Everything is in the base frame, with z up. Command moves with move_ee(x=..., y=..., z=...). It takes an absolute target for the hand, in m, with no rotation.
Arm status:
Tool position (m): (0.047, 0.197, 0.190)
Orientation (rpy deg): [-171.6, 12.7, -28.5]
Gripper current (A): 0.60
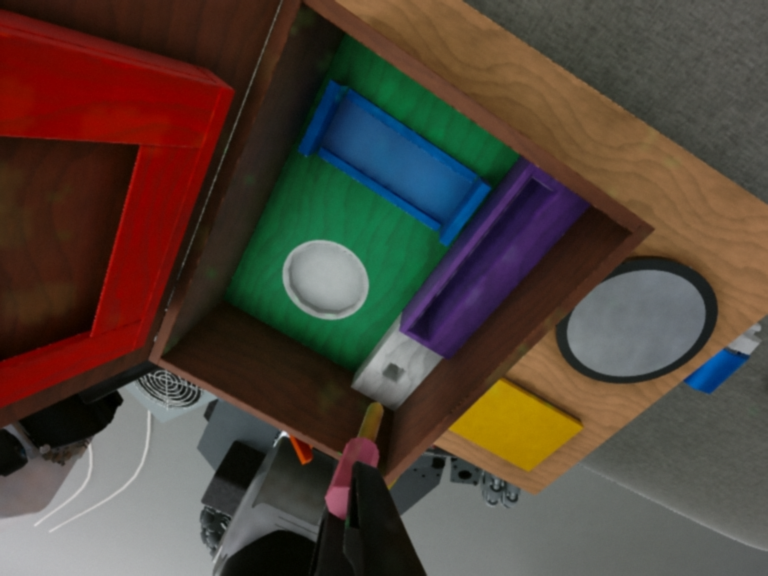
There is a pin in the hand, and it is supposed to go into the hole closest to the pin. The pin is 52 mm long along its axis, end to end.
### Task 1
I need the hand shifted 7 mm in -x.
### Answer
move_ee(x=0.040, y=0.197, z=0.190)
